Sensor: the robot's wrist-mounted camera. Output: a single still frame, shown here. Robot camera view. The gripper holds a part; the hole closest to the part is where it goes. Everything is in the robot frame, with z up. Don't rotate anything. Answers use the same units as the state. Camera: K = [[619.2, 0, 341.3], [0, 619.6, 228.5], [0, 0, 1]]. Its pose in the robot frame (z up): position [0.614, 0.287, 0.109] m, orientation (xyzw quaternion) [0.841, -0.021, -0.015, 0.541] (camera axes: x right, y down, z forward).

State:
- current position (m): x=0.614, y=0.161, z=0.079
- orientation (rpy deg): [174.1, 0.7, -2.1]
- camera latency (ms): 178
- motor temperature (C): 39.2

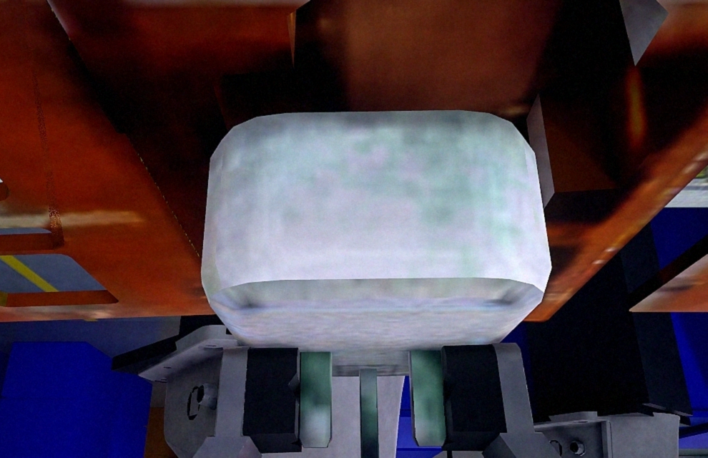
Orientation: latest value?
[174.1, 0.7, -2.1]

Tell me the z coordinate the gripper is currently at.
0.079
